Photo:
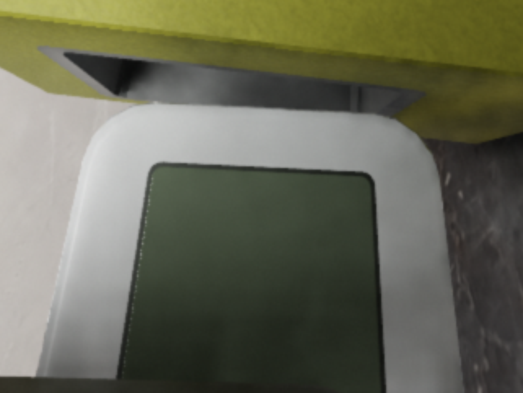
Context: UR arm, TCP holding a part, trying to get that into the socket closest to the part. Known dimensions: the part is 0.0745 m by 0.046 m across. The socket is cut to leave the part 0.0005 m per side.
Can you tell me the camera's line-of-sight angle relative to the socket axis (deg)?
78.2 deg

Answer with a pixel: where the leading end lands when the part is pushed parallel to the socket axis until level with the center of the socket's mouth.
(266, 99)

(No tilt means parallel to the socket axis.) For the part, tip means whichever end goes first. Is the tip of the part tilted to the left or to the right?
The tip is tilted to the left.

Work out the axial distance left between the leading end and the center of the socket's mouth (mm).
7.3 mm

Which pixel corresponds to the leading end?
(263, 127)

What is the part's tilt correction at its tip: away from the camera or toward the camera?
The tip needs 4.3° toward the camera.

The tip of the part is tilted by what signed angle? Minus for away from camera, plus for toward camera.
-4.3°

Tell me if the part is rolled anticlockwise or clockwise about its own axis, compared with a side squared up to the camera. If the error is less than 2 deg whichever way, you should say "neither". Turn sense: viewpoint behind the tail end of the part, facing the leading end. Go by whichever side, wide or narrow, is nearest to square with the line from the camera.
neither

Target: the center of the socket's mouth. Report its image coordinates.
(235, 94)

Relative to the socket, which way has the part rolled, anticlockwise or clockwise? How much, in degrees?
anticlockwise, 0.5 deg

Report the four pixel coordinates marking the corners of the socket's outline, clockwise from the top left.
(57, 50), (405, 91), (358, 125), (116, 96)
